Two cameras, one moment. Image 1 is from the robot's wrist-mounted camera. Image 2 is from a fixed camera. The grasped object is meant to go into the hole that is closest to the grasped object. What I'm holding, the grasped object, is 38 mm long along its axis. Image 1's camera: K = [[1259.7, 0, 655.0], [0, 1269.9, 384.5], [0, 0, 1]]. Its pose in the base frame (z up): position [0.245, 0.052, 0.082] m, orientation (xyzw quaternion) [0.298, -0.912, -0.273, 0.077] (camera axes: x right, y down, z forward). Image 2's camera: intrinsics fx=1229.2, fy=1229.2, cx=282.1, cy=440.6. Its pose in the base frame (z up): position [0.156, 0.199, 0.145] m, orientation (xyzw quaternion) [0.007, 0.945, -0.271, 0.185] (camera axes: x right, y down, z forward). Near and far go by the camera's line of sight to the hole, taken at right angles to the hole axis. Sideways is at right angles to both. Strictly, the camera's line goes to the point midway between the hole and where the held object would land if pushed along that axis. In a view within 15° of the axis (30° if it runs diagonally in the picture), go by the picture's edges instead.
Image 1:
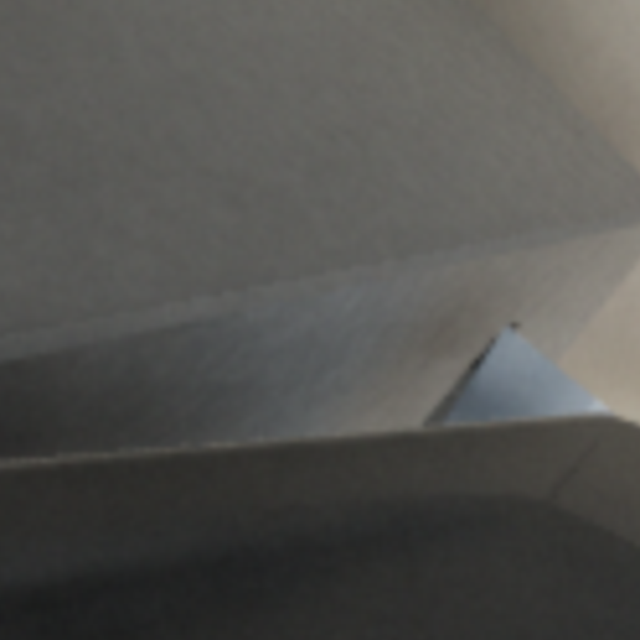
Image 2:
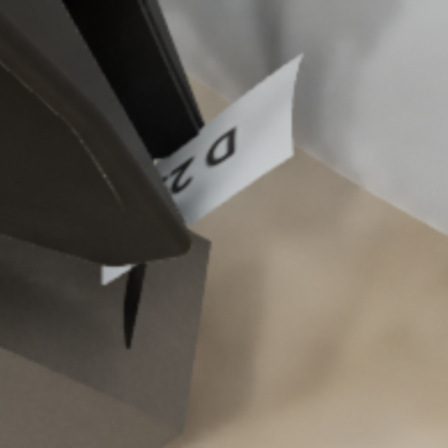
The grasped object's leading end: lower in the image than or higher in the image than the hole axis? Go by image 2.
higher
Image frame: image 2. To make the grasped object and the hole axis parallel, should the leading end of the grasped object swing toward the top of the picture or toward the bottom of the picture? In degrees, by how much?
5° down
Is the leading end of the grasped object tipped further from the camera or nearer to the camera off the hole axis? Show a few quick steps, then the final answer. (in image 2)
Leading end at [105, 235]
30 mm back along its center line: [251, 129]
If it were straight, that would be at [230, 118]
The difference has a component of 10.5 px further from the camera
At about 5.04 px/mm, that's 10.5 / 5.04 = 2.1 mm
Its rear end leans asin(2.1 / 30) = 4° that way, so its leading end points nearer to the camera
=> nearer
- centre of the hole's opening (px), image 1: [413, 448]
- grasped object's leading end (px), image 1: [404, 461]
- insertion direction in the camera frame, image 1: [-0.68, -0.71, 0.18]
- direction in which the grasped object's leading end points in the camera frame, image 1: [-0.73, -0.67, 0.08]
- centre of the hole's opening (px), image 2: [133, 290]
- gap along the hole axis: 2.5 mm
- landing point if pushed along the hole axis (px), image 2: [95, 243]
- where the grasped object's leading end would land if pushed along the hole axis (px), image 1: [370, 423]
